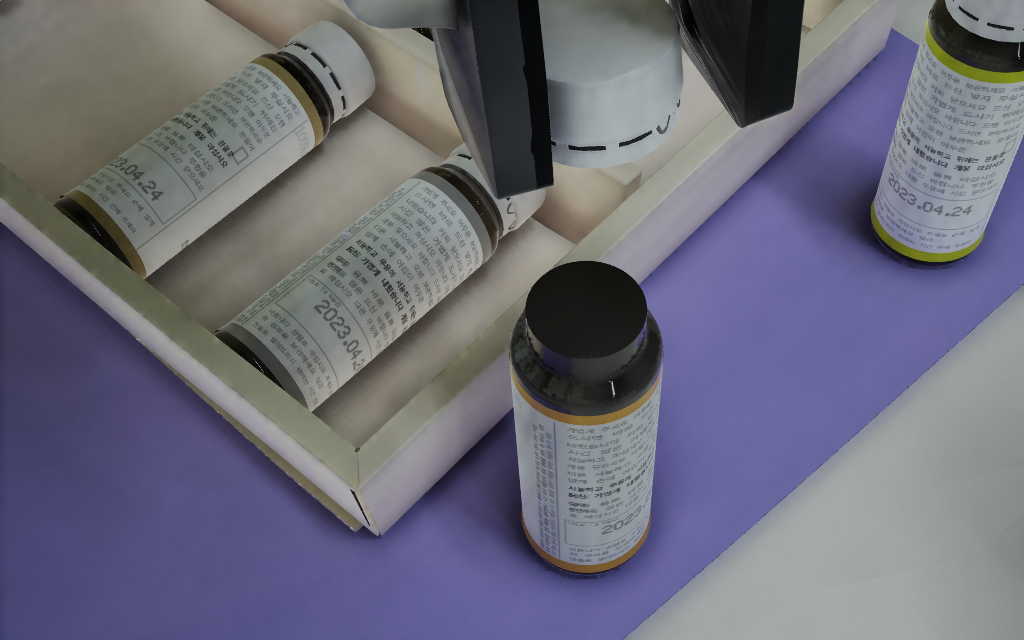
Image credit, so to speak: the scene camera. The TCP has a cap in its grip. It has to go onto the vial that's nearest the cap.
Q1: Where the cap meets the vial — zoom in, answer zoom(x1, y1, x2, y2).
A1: zoom(290, 0, 860, 570)
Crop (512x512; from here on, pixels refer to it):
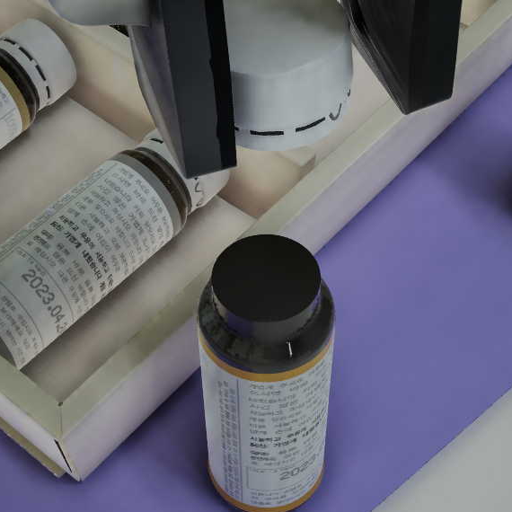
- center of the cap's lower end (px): [276, 103]
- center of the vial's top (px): [265, 276]
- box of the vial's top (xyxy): [211, 233, 320, 322]
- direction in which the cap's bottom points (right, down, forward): [0.11, 0.66, 0.74]
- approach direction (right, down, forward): [0.04, 0.58, 0.81]
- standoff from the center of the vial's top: 36 mm
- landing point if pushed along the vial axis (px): [274, 253]

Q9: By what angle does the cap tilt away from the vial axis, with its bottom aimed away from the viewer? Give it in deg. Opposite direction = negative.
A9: -6.2

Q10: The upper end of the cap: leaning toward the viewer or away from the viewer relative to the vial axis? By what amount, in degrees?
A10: away, 6.2 degrees

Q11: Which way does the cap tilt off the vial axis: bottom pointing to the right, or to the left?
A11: right

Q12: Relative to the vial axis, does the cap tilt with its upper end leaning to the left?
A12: yes

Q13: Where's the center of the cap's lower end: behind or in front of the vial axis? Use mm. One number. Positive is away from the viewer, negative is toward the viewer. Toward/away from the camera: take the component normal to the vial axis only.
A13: 5

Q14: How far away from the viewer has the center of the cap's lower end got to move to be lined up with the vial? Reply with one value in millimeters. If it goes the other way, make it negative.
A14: -5
